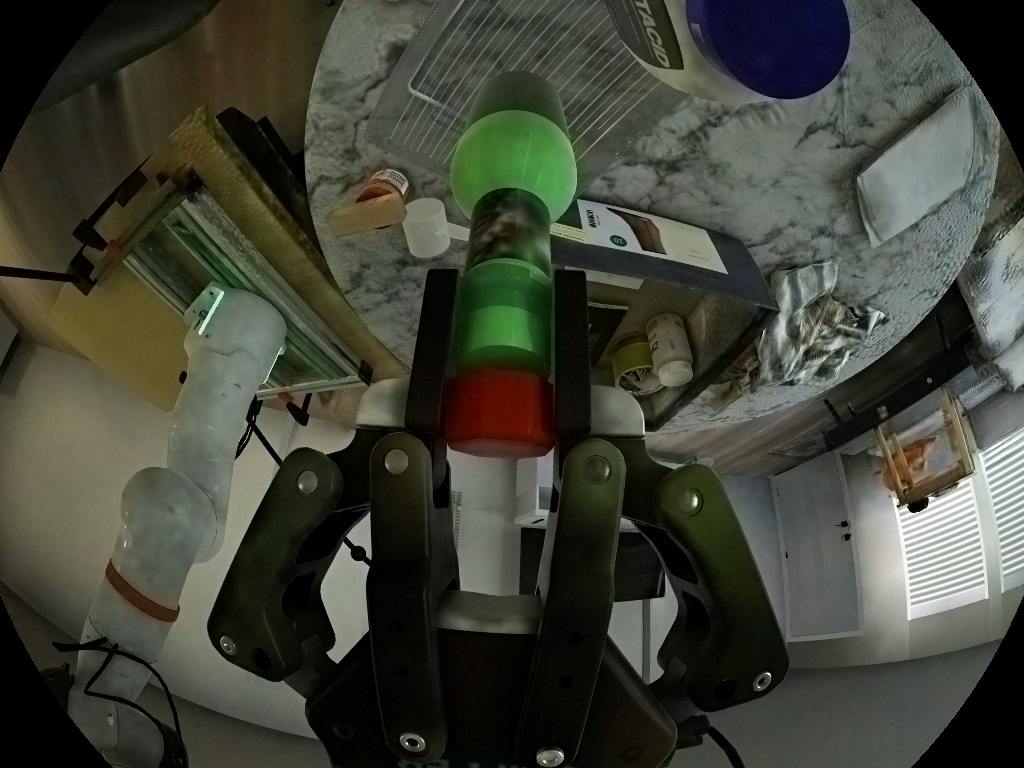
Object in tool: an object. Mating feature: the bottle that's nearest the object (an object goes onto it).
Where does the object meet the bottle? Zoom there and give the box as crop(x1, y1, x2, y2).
crop(410, 270, 600, 460)
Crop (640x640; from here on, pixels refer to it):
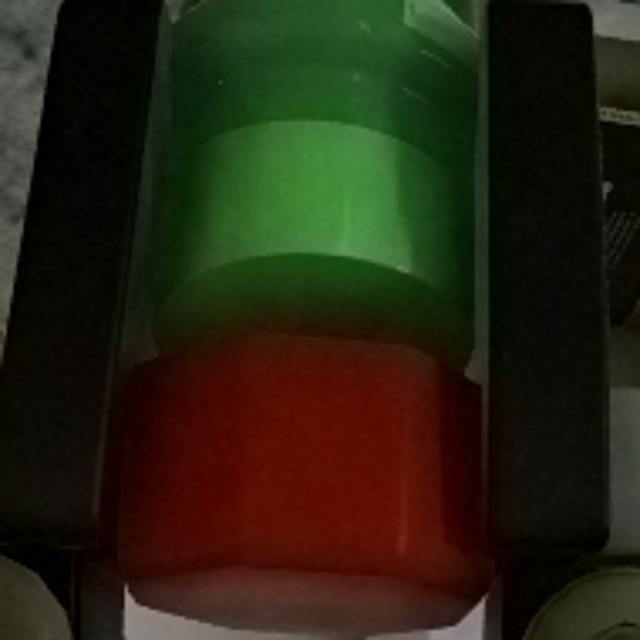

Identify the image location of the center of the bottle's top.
[311, 348]

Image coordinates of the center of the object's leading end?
[311, 405]

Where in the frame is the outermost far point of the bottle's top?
[307, 426]

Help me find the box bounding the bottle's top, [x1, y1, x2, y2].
[150, 251, 475, 426]

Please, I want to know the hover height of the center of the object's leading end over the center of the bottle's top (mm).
4 mm

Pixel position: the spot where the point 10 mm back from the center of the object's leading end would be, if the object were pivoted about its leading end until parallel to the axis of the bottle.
[304, 545]

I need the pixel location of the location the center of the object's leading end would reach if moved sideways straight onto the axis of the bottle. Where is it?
[308, 404]

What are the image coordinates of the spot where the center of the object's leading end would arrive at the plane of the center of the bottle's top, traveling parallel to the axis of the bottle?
[314, 349]

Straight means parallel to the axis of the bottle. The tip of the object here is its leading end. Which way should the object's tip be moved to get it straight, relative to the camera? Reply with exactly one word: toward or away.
away

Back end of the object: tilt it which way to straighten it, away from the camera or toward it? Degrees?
Toward the camera, 9°

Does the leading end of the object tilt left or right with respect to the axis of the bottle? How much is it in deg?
0°

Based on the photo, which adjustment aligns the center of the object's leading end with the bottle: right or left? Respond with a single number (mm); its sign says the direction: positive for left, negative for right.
0
